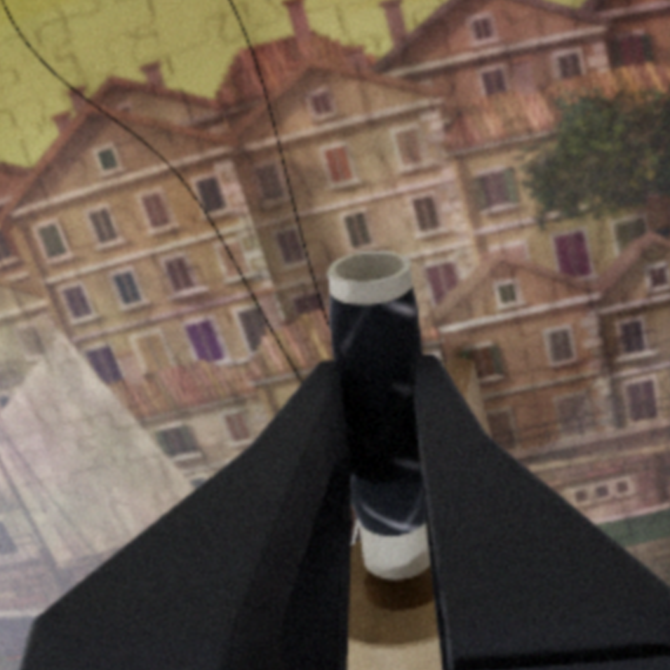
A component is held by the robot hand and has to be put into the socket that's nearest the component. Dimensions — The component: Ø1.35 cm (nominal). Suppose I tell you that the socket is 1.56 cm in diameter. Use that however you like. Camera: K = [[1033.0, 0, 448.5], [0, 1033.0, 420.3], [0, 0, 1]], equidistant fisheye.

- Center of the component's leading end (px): (398, 556)
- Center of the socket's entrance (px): (408, 578)
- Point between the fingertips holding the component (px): (381, 389)
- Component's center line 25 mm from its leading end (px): (385, 430)
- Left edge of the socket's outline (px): (363, 592)
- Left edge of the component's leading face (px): (364, 563)
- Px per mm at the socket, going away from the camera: 3.8
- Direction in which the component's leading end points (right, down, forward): [0.05, 0.85, 0.53]
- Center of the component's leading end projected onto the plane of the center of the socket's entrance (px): (403, 571)
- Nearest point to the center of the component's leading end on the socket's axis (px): (403, 562)
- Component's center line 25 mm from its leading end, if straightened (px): (359, 433)

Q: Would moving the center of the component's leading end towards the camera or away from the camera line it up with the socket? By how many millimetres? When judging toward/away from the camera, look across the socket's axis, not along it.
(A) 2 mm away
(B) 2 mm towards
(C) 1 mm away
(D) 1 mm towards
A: B

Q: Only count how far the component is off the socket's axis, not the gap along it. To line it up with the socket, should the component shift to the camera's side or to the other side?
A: the camera's side

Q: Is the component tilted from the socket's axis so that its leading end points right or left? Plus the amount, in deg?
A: 9° left
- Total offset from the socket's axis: 2 mm
